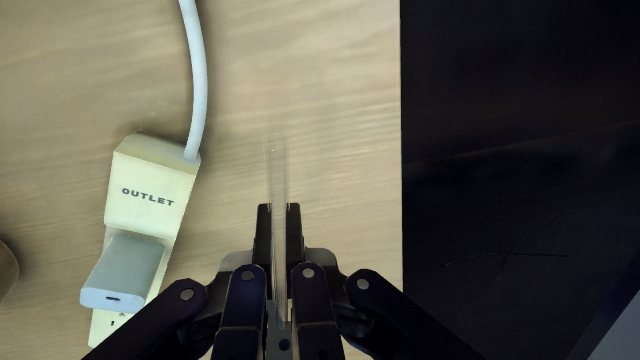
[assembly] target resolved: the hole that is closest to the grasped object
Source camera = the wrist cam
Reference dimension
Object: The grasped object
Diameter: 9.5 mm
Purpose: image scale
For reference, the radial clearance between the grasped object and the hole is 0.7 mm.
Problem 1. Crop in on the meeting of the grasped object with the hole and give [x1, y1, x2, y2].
[220, 260, 320, 360]
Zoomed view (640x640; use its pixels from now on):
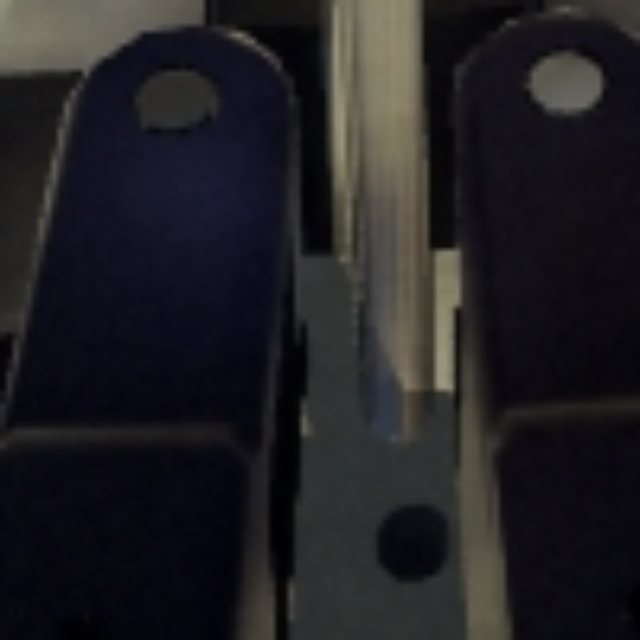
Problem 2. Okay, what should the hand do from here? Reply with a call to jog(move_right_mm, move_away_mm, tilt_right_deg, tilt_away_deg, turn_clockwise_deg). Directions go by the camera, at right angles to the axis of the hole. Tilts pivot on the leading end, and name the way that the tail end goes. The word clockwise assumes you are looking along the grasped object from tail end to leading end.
jog(1.7, -3.7, 0, 14, 0)
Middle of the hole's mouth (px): [414, 541]
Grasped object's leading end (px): [398, 406]
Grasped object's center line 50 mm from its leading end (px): [394, 276]
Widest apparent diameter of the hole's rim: 80 px
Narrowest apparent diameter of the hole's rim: 75 px
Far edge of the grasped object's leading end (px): [397, 369]
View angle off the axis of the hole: 27 deg
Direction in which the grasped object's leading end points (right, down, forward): [-0.08, 0.64, 0.76]
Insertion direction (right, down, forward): [-0.06, 0.81, 0.59]
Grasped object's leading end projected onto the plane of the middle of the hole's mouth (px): [401, 516]
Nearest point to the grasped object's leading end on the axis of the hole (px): [412, 432]
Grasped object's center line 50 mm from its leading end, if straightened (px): [392, 177]
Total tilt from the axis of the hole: 14 deg
